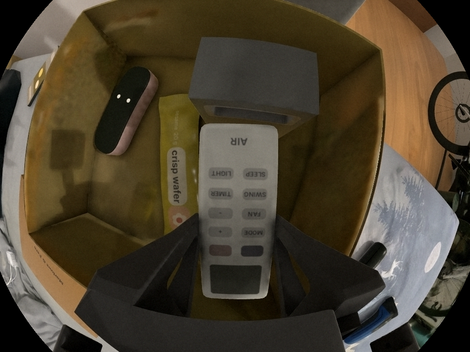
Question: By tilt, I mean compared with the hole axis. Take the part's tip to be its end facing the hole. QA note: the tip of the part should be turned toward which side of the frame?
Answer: Right
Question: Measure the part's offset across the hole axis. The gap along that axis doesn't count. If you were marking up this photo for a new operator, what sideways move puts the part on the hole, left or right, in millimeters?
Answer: Right, 7.3 mm
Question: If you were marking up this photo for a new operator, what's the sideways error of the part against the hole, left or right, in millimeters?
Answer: Left, 7.3 mm
